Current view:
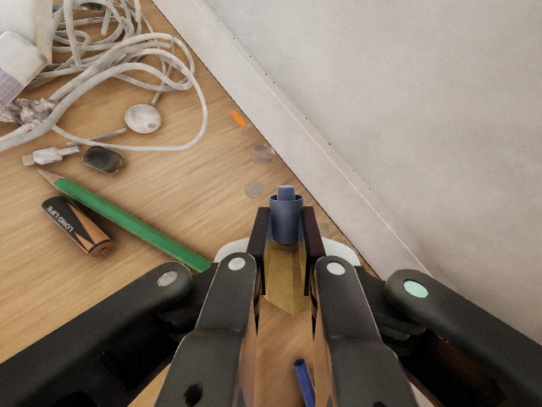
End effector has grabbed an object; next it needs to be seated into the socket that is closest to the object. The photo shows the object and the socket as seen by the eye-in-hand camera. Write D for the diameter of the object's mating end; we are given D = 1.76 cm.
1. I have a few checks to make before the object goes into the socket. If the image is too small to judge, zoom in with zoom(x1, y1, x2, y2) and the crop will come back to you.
zoom(200, 120, 380, 300)
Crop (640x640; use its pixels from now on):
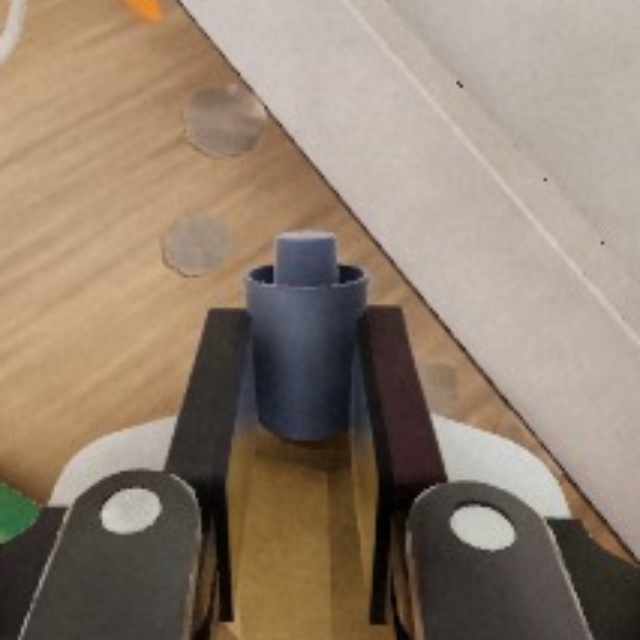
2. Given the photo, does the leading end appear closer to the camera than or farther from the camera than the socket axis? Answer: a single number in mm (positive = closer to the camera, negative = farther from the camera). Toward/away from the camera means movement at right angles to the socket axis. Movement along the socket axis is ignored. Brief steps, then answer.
Leading end at (306,419), socket at (329,417)
Gap along the axis ≈ 7.2 mm
Pushed straight in, it lands at (308,461)
Its miss has a component of 43.6 px closer to the camera
Scale that way ≈ 2.85 px/mm
Offset = 43.6 / 2.85 = 15.3 mm
Answer: 15.3
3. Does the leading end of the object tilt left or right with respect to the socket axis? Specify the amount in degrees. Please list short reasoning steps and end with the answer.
Leading end at (306,419)
20 mm back along its center line: (305,291)
If it were straight, that would be at (301,292)
The difference has a component of 3.7 px right
At about 6.9 px/mm, that's 3.7 / 6.9 = 0.5 mm
Its back end leans asin(0.5 / 20) = 1° that way, so its leading end points left
Answer: left, 1 degree
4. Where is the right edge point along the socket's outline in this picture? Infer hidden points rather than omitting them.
(397,416)
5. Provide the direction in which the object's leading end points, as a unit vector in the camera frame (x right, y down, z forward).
[0.03, 0.97, 0.24]
